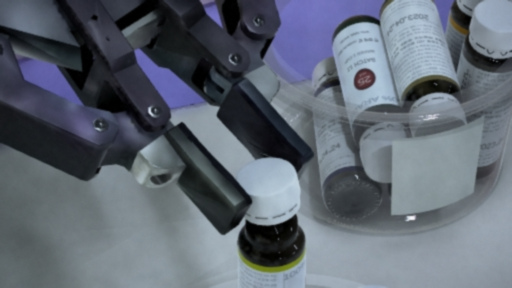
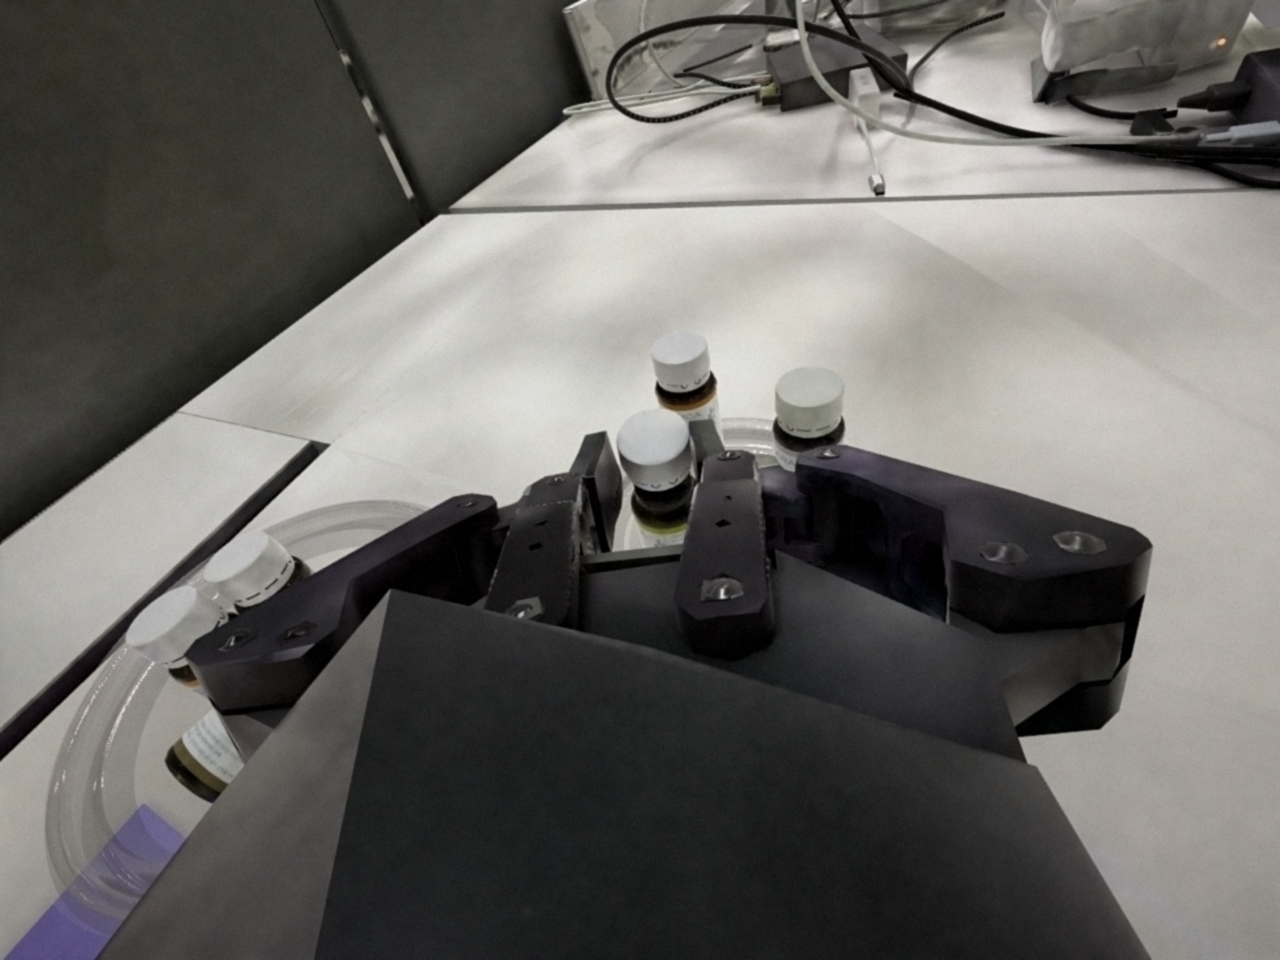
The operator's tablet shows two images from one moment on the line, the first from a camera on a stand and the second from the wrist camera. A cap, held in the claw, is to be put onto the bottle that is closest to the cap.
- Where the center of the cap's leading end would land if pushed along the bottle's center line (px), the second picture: (661, 477)
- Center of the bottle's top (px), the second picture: (661, 477)
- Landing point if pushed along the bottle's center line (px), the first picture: (270, 220)
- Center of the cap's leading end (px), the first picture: (270, 206)
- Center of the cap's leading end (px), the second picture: (658, 463)
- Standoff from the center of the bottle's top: 6.6 mm
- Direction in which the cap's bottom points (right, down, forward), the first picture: [0.14, 0.78, 0.60]
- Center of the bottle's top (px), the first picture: (271, 220)
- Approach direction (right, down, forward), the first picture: [0.01, 0.75, 0.67]
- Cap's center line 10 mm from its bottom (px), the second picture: (654, 442)
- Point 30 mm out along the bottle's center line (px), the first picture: (271, 156)
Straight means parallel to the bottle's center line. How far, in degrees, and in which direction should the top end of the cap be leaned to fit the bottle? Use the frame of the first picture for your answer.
8° to the right
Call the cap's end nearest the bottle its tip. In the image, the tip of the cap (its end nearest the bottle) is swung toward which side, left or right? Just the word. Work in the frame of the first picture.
right
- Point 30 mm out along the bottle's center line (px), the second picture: (643, 403)
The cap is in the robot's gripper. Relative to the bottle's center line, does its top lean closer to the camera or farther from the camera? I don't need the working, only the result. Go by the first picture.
Farther
